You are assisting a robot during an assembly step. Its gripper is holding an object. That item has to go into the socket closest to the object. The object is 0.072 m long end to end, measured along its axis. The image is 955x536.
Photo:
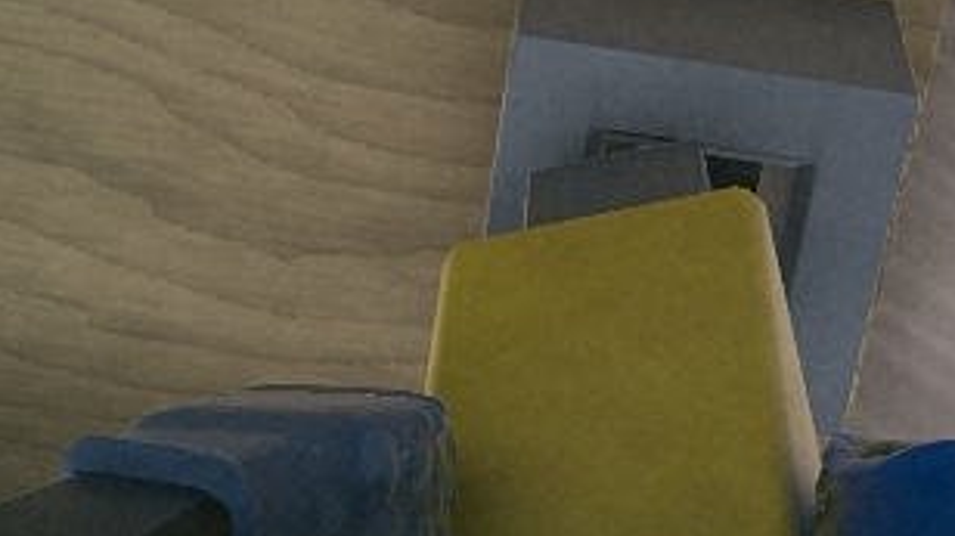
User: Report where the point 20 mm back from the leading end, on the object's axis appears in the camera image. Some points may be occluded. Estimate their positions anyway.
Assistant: [633, 356]
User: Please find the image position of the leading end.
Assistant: [631, 214]
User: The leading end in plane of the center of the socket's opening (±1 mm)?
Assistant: Yes
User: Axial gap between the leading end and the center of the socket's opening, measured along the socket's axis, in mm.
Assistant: 0.6 mm
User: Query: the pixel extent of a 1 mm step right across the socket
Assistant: 14.2
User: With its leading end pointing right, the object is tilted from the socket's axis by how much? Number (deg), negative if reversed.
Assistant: 0
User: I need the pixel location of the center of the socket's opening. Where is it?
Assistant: [684, 246]
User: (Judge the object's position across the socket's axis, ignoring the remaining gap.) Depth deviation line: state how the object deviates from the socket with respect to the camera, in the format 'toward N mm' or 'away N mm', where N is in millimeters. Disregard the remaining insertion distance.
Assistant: toward 2.9 mm
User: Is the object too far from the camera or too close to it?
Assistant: Too close to the camera, by 2.9 mm.
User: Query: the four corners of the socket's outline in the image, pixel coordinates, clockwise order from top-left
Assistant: [595, 134], [810, 166], [770, 353], [562, 324]
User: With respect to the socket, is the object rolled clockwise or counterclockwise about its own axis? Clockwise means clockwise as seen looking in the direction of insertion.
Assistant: Counterclockwise
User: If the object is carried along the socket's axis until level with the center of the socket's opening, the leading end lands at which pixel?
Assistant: [631, 210]
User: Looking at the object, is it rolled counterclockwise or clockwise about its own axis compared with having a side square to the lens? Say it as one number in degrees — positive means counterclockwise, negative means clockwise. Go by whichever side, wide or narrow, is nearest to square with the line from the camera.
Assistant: 12
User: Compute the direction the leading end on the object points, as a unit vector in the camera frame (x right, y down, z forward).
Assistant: [-0.03, -0.43, 0.90]
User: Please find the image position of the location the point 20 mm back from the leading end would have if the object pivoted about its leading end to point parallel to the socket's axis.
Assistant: [631, 356]
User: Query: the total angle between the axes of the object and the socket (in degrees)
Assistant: 0
